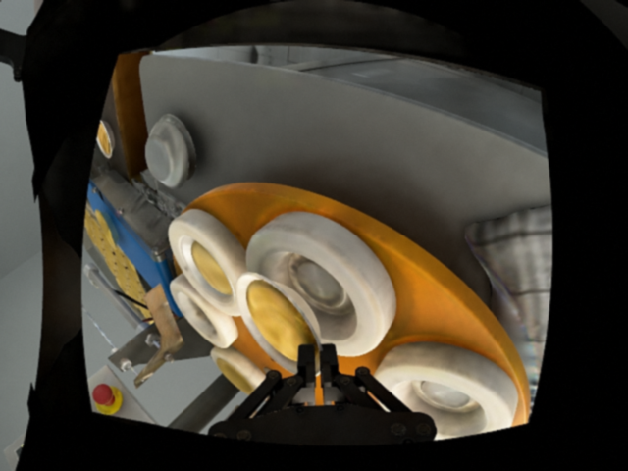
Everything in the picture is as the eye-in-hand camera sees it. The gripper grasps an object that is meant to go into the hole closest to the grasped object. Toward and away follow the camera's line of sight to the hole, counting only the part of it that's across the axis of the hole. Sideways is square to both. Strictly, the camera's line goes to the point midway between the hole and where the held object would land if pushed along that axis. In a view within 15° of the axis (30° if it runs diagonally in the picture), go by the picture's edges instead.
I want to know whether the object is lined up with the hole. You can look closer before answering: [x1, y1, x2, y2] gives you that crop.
[240, 200, 400, 360]
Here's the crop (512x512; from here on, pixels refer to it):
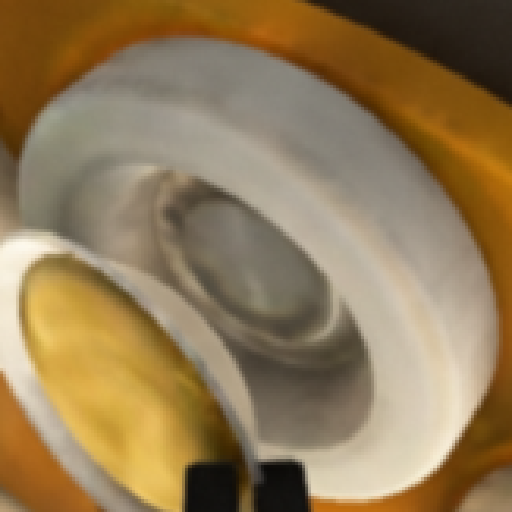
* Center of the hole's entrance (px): [214, 320]
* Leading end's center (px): [164, 370]
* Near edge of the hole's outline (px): [291, 239]
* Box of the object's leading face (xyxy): [78, 259, 261, 471]
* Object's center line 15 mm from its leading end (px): [107, 412]
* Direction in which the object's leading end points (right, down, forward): [0.66, -0.39, 0.64]
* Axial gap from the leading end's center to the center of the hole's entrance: 1.2 cm
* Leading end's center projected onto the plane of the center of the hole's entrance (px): [200, 331]
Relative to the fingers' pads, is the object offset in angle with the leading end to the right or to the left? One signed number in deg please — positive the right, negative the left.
43
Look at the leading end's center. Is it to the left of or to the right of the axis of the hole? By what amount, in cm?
0.0 cm
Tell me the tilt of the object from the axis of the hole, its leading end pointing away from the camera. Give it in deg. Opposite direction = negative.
1
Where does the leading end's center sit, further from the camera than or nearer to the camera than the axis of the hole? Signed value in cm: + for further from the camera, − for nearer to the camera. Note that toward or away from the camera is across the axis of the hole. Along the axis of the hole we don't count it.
0.7
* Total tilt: 8°
